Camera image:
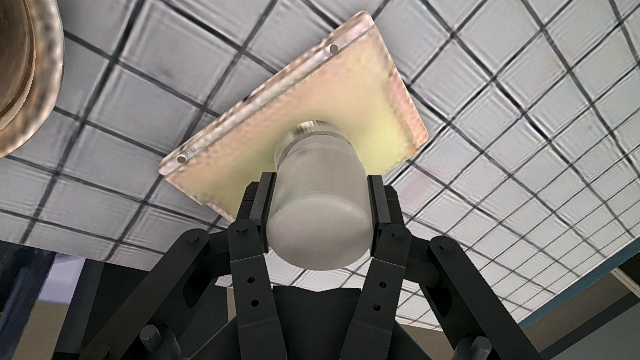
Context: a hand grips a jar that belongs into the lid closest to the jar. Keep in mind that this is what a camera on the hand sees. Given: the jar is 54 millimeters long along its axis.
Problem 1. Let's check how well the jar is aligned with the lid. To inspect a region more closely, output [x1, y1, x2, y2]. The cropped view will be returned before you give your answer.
[210, 50, 430, 270]
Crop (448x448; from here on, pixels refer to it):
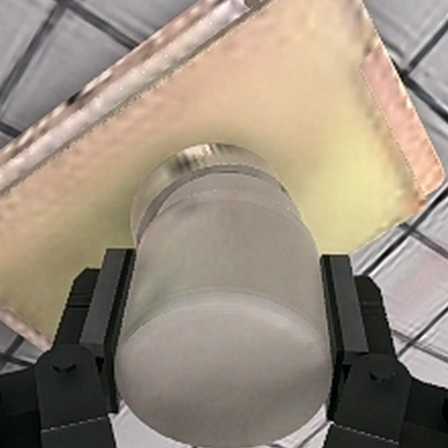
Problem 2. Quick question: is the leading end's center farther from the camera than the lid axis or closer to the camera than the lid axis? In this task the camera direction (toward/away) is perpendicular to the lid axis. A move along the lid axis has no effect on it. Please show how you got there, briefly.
Leading end at (229, 238), lid at (218, 236)
Gap along the axis ≈ 7.5 mm
Pushed straight in, it lands at (222, 223)
Its miss has a component of 9.7 px closer to the camera
Scale that way ≈ 2.78 px/mm
Offset = 9.7 / 2.78 = 3.5 mm
Answer: closer
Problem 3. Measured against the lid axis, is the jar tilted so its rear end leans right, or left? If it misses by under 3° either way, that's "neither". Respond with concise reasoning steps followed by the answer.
Leading end at (229, 238)
50 mm back along its center line: (223, 372)
If it were straight, that would be at (286, 367)
The difference has a component of 59.9 px left
At about 4.55 px/mm, that's 59.9 / 4.55 = 13.2 mm
Its rear end leans asin(13.2 / 50) = 15° that way, so its leading end points right
Answer: left
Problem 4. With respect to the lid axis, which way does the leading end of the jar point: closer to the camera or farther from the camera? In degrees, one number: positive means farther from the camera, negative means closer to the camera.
6
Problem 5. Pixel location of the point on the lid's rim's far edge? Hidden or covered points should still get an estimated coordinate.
(240, 286)
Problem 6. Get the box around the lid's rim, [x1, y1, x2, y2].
[144, 171, 288, 294]
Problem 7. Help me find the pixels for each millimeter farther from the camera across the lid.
2.8
